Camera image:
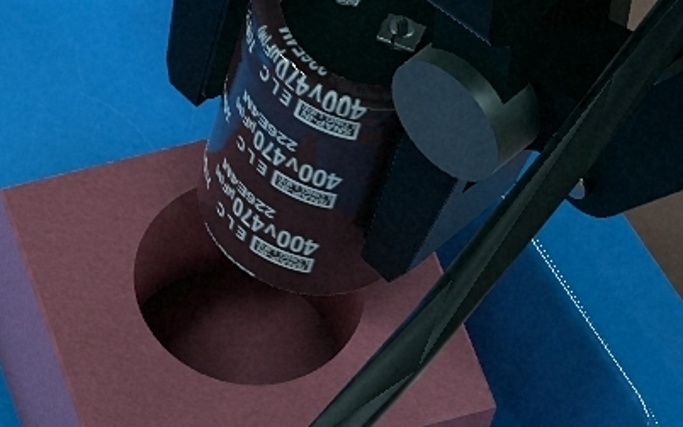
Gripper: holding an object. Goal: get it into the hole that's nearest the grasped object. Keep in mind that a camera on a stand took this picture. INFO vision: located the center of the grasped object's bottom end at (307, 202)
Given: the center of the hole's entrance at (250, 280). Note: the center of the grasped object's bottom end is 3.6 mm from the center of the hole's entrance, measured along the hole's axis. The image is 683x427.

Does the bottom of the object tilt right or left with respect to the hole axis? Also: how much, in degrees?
Left, 3°
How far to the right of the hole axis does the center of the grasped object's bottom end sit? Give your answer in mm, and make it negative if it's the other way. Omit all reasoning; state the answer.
+5.3
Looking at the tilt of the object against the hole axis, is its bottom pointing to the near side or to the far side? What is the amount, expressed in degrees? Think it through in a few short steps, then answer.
Bottom at (307, 202)
30 mm back along its center line: (349, 79)
If it were straight, that would be at (334, 92)
The difference has a component of 16.6 px to the far side
At about 6.44 px/mm, that's 16.6 / 6.44 = 2.6 mm
Its tail end leans asin(2.6 / 30) = 5° that way, so its bottom points to the near side
Answer: Near side, 5°
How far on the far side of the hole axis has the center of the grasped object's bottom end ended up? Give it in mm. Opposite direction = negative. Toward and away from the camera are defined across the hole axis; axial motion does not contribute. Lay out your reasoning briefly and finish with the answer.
Bottom at (307, 202), hole at (250, 280)
Gap along the axis ≈ 3.6 mm
Pushed straight in, it lands at (304, 214)
Its miss has a component of 76.3 px to the far side
Scale that way ≈ 6.27 px/mm
Offset = 76.3 / 6.27 = 12.2 mm
Answer: +12.2
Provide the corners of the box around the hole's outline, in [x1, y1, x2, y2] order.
[133, 178, 365, 385]
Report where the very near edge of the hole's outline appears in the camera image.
(226, 382)
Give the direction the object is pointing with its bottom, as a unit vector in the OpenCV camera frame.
[-0.14, 0.50, 0.85]
